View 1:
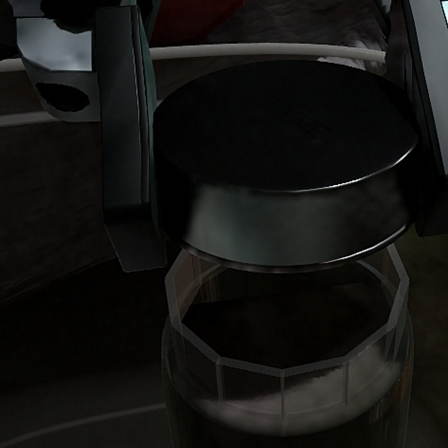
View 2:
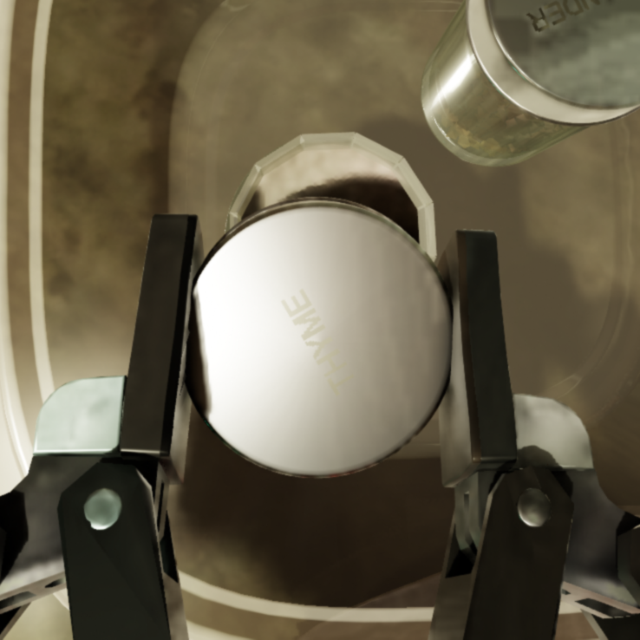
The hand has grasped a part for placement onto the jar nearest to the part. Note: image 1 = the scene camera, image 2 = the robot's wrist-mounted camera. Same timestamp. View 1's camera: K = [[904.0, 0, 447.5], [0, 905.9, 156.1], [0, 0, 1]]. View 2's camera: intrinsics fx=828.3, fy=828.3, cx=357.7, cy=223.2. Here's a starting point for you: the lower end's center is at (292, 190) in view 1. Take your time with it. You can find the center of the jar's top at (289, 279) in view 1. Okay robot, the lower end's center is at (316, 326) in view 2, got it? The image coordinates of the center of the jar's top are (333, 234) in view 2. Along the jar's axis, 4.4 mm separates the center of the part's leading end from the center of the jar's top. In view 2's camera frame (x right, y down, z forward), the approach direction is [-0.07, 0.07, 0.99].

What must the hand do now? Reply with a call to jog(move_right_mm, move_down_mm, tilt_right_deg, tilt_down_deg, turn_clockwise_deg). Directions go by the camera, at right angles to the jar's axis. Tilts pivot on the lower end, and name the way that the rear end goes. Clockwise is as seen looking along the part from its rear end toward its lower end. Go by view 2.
jog(3.0, -16.1, 0, -7, 0)
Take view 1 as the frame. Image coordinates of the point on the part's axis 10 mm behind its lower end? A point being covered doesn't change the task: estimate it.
(290, 139)
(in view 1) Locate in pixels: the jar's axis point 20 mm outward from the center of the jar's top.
(287, 180)
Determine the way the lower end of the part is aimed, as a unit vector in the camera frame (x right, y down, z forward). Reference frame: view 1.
[-0.06, 0.85, 0.52]
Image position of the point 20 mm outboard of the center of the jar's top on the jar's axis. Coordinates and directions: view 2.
(339, 228)
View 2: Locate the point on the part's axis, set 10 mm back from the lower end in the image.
(318, 337)
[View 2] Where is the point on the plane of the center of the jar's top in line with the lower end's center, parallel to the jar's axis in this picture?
(316, 325)
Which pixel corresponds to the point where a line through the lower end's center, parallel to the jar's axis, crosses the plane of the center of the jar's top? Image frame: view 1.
(292, 209)
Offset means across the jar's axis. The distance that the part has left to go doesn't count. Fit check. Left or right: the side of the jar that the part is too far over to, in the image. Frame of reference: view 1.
Right
